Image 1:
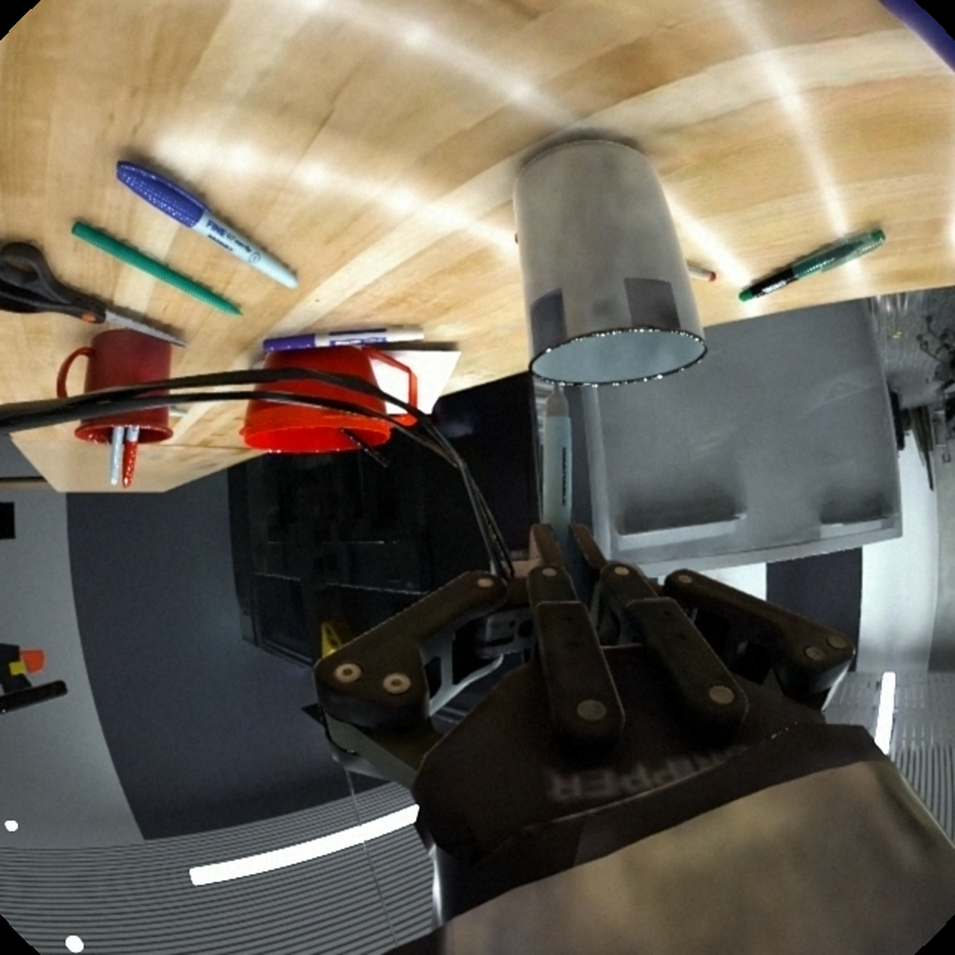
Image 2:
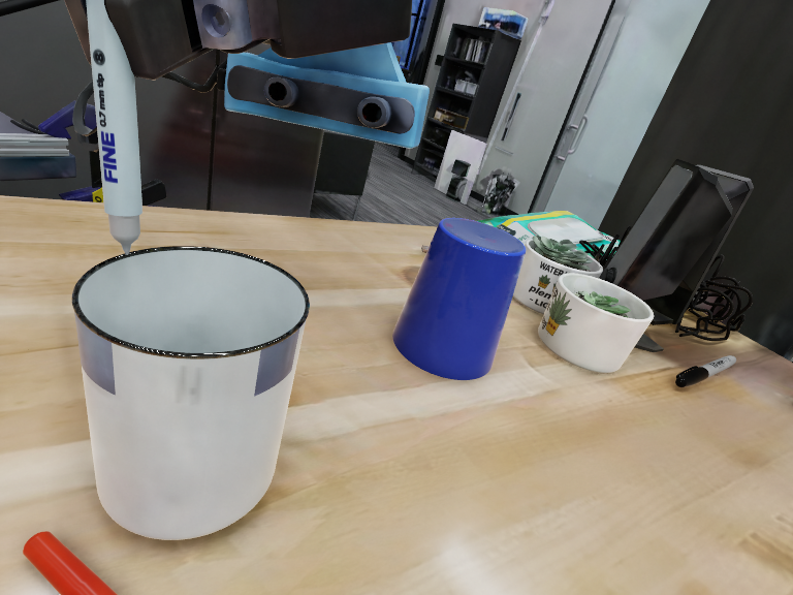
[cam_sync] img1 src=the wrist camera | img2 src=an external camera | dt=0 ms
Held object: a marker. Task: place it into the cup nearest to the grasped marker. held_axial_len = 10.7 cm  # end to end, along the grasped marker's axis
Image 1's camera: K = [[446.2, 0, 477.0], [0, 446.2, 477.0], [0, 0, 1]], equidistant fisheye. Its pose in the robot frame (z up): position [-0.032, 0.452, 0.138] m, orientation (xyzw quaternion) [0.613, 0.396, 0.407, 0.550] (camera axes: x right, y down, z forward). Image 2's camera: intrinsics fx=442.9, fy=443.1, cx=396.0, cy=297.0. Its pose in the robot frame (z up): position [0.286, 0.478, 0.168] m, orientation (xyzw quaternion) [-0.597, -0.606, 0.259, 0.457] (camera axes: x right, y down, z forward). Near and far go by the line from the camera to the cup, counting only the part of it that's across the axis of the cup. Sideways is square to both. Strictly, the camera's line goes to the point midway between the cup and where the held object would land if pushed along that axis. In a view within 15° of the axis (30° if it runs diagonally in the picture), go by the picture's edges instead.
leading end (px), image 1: (556, 383)
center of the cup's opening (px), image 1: (618, 362)
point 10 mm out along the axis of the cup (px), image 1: (621, 386)
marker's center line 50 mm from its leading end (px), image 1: (556, 510)
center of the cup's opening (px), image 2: (203, 291)
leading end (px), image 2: (127, 254)
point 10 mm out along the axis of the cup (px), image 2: (204, 265)
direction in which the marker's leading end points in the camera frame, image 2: [-0.17, 0.90, 0.40]
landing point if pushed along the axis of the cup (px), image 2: (127, 272)
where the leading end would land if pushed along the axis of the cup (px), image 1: (554, 367)
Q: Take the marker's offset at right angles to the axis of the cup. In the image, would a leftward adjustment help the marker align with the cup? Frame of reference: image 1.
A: No
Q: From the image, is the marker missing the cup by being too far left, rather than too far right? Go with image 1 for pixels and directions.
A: Yes
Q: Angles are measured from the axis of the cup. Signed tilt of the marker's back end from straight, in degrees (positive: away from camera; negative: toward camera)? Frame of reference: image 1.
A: -4°
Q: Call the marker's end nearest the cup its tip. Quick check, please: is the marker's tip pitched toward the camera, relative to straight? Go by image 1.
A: No
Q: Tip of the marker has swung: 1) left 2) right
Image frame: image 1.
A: 2
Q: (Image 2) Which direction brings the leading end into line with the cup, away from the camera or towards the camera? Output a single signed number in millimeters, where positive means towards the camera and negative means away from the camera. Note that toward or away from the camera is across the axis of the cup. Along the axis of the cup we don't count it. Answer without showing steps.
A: 12.2
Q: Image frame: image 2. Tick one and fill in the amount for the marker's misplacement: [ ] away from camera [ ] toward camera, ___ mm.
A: Away from camera, 12.2 mm
